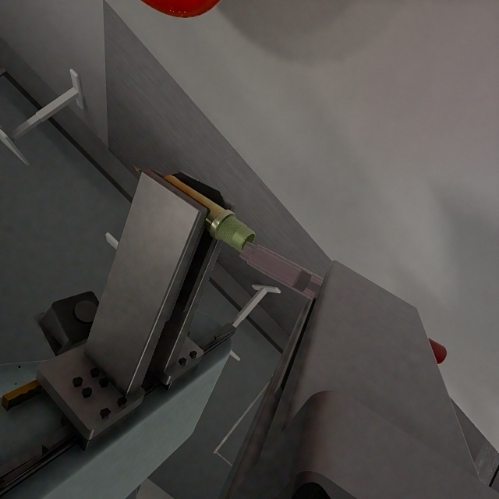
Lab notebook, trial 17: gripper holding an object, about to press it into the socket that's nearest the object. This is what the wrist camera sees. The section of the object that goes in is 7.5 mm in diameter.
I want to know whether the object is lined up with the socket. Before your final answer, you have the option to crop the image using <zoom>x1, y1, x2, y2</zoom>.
<zoom>200, 170, 350, 320</zoom>
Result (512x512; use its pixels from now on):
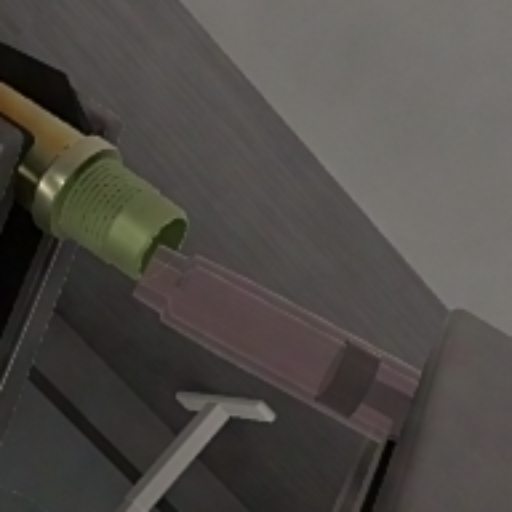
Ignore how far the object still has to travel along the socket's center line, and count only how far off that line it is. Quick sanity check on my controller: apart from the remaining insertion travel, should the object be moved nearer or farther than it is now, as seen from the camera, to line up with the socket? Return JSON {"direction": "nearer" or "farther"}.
{"direction": "farther"}
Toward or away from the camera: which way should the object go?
Away from the camera
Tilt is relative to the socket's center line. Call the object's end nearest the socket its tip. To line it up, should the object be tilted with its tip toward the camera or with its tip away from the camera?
Tilt it 19.5° with its tip away from the camera.
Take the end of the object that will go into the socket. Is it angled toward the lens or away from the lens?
Toward the lens
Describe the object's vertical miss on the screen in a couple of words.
Too far down
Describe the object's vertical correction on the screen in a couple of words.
Move it up
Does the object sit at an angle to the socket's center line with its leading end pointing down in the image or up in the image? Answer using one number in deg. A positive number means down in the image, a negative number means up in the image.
6.8
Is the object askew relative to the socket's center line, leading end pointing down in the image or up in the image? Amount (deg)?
Down, 6.8°
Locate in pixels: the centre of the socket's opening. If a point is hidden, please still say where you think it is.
[163, 248]
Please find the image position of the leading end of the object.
[145, 269]
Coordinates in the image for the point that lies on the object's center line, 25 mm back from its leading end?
[382, 397]
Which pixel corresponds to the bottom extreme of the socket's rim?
[142, 277]
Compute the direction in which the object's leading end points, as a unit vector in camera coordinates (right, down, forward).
[-0.88, -0.48, 0.02]
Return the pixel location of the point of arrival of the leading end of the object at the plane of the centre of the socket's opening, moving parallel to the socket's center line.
[126, 255]
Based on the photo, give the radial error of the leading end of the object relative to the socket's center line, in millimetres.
7 mm
